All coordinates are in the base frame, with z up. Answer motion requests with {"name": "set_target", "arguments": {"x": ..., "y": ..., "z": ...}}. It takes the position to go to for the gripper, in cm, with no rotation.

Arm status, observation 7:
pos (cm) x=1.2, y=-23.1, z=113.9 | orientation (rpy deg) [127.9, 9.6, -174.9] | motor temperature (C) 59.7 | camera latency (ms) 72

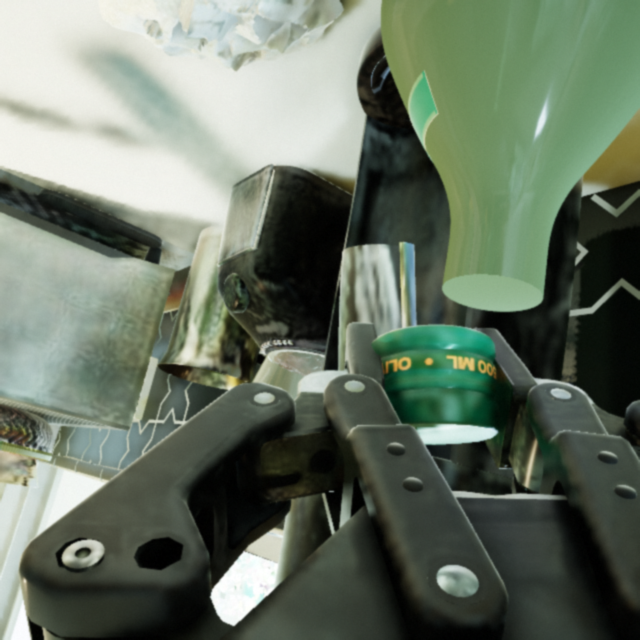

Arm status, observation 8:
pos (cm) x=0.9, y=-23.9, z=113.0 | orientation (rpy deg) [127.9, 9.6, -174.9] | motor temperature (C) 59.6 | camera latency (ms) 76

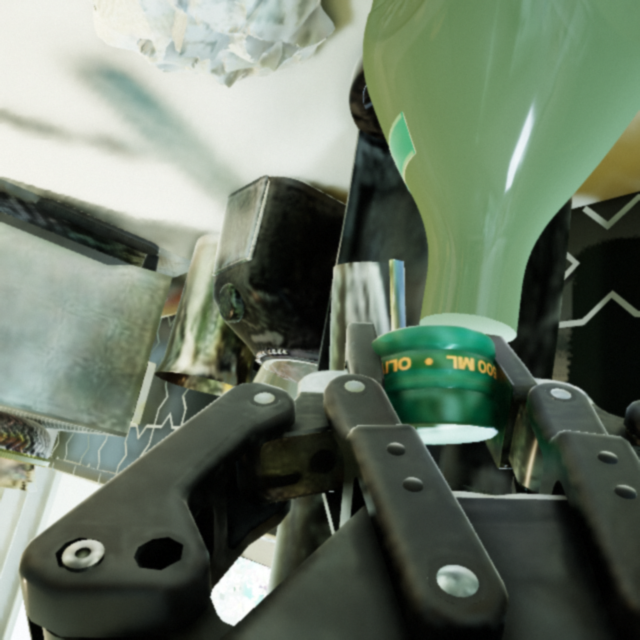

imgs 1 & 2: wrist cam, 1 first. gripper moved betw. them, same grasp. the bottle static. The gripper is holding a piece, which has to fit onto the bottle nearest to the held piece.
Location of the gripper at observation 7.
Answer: x=1.2, y=-23.1, z=113.9
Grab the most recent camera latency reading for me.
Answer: 76 ms
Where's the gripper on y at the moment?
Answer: -23.9 cm
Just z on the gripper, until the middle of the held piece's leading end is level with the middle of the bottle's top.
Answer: {"name": "set_target", "arguments": {"x": 0.9, "y": -23.9, "z": 112.3}}
